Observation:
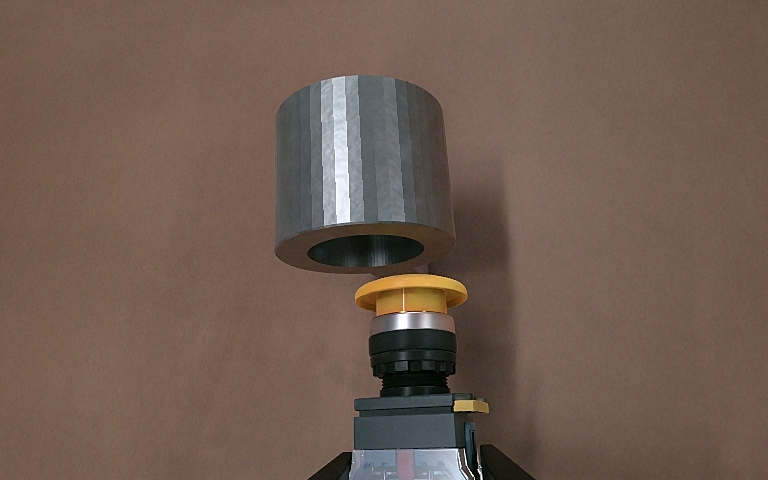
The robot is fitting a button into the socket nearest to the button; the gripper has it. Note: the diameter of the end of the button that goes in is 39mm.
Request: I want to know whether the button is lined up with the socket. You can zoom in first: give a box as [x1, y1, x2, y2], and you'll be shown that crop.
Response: [240, 70, 650, 480]
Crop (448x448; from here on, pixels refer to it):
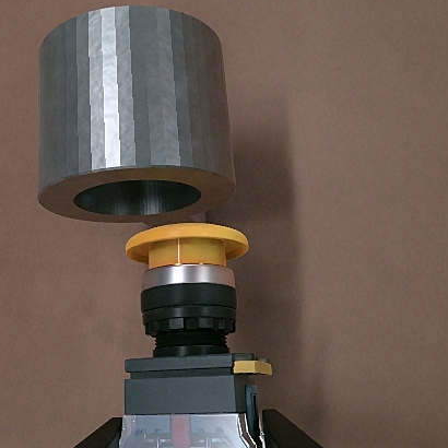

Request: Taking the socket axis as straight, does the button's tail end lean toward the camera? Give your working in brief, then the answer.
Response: If it were straight, the button would be seen about 78° from end-on
It's seen about 74° from end-on
Its tail end leans 78 - 74 = 4° toward the camera, so its leading end points away from the camera
Final answer: Yes

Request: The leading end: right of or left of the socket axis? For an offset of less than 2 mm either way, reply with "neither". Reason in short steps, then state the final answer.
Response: Leading end at (186, 234), socket at (137, 199)
Gap along the axis ≈ 12.7 mm
Pushed straight in, it lands at (183, 196)
Its miss has a component of 45.8 px right
Scale that way ≈ 3.03 px/mm
Offset = 45.8 / 3.03 = 15.1 mm
Final answer: Right

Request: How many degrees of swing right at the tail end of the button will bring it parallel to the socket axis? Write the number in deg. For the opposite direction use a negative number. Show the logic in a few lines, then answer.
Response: Leading end at (186, 234)
50 mm back along its center line: (193, 399)
If it were straight, that would be at (198, 399)
The difference has a component of 4.8 px left
At about 3.4 px/mm, that's 4.8 / 3.4 = 1.4 mm
Its tail end leans asin(1.4 / 50) = 2° that way, so its leading end points right
Final answer: 2
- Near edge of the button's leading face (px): (187, 218)
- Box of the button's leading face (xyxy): [135, 218, 237, 247]
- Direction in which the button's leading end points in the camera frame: [-0.03, -0.93, 0.36]
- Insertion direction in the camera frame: [-0.06, -0.95, 0.30]
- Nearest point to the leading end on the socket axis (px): (139, 237)
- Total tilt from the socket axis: 4°
